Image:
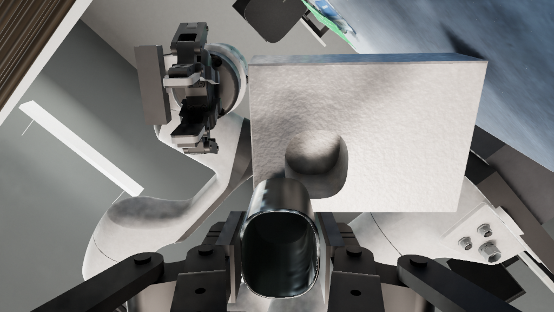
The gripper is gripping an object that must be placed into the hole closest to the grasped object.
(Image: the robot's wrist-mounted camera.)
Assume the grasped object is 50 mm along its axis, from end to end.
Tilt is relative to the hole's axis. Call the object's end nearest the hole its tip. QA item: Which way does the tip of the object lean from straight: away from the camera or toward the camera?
The tip leans 11° away from the camera.
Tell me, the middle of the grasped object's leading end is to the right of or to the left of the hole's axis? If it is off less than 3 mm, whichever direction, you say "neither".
Left
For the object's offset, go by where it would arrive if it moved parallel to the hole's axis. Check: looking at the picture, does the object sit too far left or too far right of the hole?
Too far left
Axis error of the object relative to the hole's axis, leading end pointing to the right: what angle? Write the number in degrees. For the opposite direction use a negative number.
-1
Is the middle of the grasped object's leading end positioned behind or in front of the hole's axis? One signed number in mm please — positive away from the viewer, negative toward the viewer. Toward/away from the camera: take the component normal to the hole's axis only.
+22.1
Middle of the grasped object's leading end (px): (280, 211)
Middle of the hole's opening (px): (316, 165)
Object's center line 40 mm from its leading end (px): (279, 244)
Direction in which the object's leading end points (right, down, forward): [0.02, -0.19, 0.98]
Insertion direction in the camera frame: [0.03, -0.38, 0.92]
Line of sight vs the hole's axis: 25°
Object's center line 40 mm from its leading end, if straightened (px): (279, 261)
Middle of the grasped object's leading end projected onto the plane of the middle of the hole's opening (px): (281, 205)
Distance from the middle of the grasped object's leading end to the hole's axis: 29.7 mm
